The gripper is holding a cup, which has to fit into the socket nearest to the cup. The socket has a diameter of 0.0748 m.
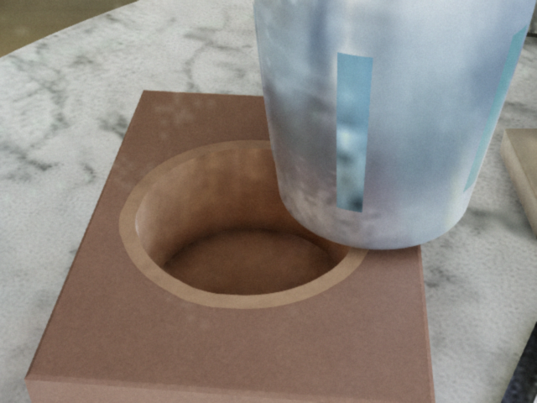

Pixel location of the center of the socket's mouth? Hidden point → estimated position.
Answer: (247, 213)

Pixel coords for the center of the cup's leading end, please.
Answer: (370, 191)

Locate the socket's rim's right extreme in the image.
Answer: (360, 219)

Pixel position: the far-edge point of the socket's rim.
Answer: (257, 148)

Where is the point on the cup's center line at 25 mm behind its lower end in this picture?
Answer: (376, 130)

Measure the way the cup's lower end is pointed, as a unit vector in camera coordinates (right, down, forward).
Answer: [0.00, 0.78, 0.63]

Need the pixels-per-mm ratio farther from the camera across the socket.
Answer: 2.0

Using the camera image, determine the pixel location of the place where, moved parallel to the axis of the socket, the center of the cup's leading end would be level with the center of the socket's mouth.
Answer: (369, 192)

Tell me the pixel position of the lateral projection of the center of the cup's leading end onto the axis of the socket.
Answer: (247, 212)

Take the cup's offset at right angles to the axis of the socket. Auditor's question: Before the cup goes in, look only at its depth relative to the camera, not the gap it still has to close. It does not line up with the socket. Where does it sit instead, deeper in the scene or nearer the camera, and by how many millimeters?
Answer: Deeper in the scene, 14 mm

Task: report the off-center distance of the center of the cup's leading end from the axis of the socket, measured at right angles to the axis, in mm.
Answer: 44
